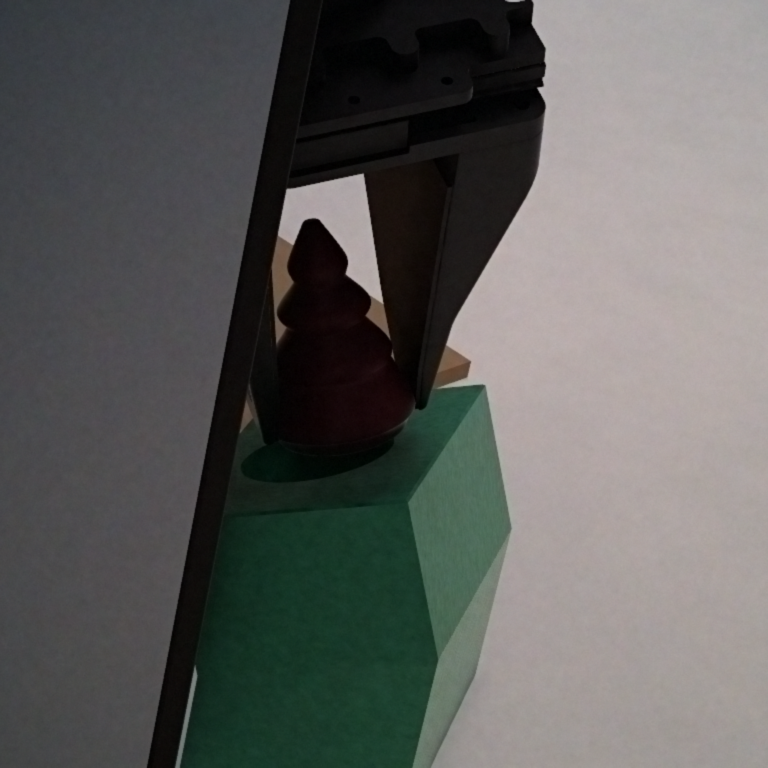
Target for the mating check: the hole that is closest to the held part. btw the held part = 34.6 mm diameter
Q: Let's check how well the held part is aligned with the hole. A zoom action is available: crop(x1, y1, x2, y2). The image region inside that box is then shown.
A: crop(150, 130, 620, 600)
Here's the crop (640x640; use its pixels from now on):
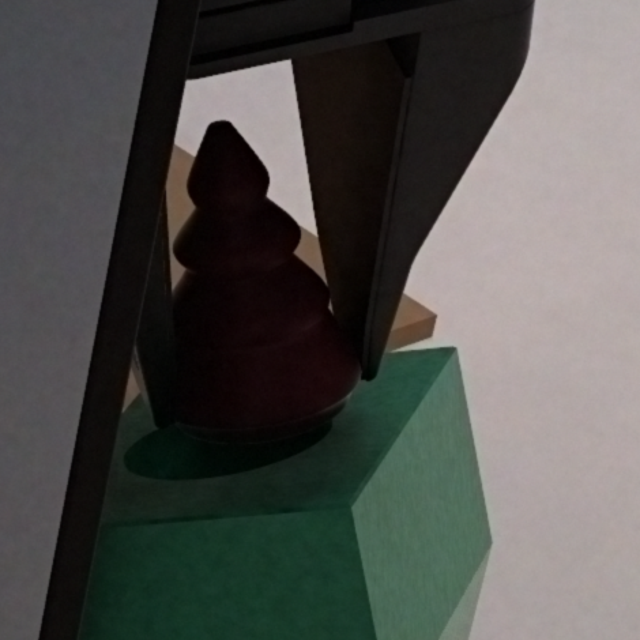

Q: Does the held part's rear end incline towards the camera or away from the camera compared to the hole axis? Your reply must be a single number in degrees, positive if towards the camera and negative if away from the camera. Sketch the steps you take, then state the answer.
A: If it were straight, the held part would be seen about 72° from end-on
It's seen about 68° from end-on
Its rear end leans 72 - 68 = 4° towards the camera, so its leading end points away from the camera
So: 4

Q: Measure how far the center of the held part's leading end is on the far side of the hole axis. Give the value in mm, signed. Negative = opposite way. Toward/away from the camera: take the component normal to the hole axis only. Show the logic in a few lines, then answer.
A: Leading end at [262, 415], hole at [227, 440]
Gap along the axis ≈ 4.0 mm
Pushed straight in, it lands at [267, 437]
Its miss has a component of 4.6 px towards the camera
Scale that way ≈ 1.86 px/mm
Offset = 4.6 / 1.86 = 2.5 mm
So: -2.5

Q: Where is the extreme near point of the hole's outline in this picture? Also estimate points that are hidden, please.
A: [234, 473]

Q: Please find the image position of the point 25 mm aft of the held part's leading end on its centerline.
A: [241, 275]

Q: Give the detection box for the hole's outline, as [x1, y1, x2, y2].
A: [123, 402, 332, 480]

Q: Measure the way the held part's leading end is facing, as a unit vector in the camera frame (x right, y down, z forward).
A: [0.13, 0.92, 0.36]

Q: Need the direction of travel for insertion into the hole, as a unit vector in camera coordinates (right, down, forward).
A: [0.18, 0.94, 0.29]

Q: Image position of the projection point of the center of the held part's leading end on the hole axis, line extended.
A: [223, 418]
